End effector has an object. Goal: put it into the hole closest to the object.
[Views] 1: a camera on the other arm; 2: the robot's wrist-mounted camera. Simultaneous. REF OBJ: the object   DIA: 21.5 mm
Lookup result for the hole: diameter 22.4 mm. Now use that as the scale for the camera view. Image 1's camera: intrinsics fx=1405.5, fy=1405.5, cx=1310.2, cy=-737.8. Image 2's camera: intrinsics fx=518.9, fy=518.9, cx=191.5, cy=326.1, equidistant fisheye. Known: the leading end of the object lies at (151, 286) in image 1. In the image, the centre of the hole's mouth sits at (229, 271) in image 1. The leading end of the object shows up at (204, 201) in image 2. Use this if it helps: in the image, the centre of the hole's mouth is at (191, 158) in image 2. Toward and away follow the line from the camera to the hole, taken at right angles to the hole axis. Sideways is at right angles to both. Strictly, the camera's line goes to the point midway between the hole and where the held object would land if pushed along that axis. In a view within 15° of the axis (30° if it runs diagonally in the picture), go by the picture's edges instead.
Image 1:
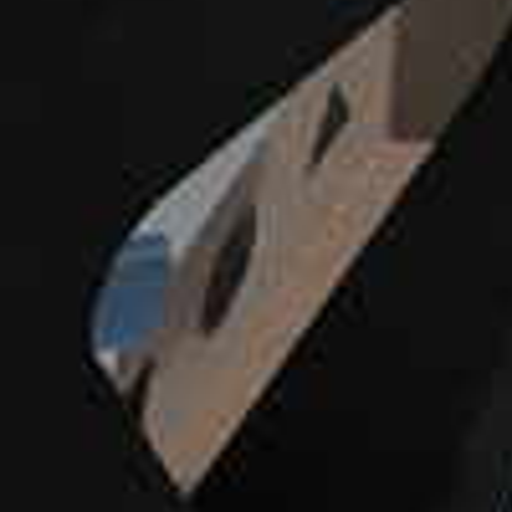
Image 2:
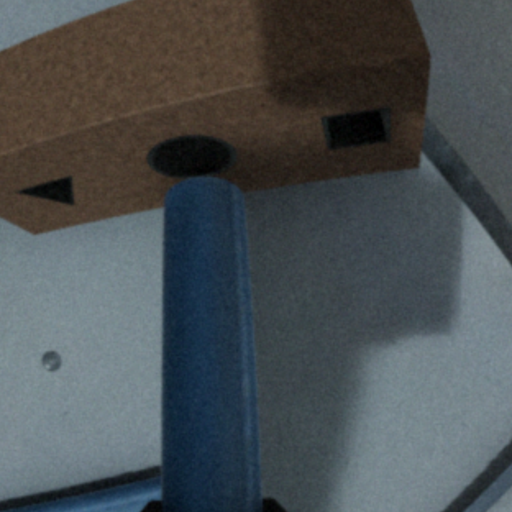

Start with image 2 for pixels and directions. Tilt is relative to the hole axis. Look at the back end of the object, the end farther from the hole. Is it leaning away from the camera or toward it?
Toward it
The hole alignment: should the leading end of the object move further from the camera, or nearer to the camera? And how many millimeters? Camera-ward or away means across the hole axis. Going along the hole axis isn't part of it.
1.8 mm further
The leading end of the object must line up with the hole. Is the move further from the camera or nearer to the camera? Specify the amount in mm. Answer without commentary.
1.8 mm further
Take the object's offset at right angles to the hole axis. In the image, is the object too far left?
No
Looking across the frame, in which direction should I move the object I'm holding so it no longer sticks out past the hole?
To the left.
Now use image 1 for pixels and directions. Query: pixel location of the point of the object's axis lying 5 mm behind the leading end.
(124, 292)
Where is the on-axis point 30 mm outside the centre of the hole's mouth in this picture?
(77, 274)
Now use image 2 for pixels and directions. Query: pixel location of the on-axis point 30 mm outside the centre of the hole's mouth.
(196, 258)
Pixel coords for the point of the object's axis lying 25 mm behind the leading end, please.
(206, 283)
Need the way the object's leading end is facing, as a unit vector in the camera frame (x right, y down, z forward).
[-0.01, -0.92, 0.38]
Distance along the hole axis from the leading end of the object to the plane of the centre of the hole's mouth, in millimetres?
14.3 mm
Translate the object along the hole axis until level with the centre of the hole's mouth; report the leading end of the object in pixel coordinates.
(201, 154)
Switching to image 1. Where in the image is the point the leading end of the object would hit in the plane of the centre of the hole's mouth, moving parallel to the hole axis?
(221, 284)
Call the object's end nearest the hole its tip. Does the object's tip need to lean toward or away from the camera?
It needs to lean toward the camera.
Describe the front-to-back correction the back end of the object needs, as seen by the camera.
Leaning away from the camera
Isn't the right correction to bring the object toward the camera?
Yes
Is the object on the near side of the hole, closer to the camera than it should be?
No
